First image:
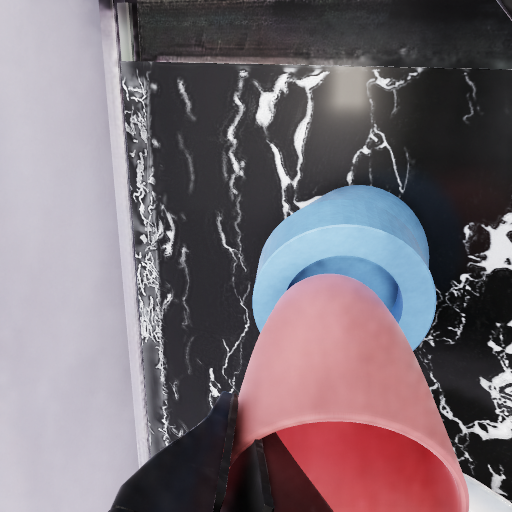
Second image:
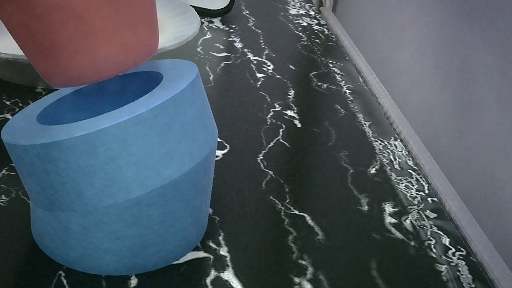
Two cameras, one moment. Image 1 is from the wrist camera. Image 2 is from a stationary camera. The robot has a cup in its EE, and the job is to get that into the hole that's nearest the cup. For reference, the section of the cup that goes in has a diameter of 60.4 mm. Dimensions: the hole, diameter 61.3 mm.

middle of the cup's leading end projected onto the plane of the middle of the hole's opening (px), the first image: (328, 302)

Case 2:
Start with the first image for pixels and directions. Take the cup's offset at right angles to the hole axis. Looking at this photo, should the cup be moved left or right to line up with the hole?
It should be moved right.

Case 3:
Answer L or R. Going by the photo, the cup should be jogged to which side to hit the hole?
R
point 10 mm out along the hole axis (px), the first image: (343, 318)
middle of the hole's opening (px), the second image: (100, 96)
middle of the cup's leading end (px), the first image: (328, 316)
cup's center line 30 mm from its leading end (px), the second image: (81, 4)
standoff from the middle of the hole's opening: 0.0127 m
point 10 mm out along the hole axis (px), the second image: (92, 76)
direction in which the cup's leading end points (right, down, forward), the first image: [0.10, -0.46, 0.88]
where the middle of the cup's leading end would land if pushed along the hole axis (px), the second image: (115, 93)
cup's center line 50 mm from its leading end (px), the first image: (332, 385)
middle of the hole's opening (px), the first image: (342, 307)
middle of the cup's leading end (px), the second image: (105, 68)

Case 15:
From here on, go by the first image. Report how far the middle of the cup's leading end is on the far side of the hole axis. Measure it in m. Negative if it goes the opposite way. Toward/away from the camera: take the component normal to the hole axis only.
-0.0036
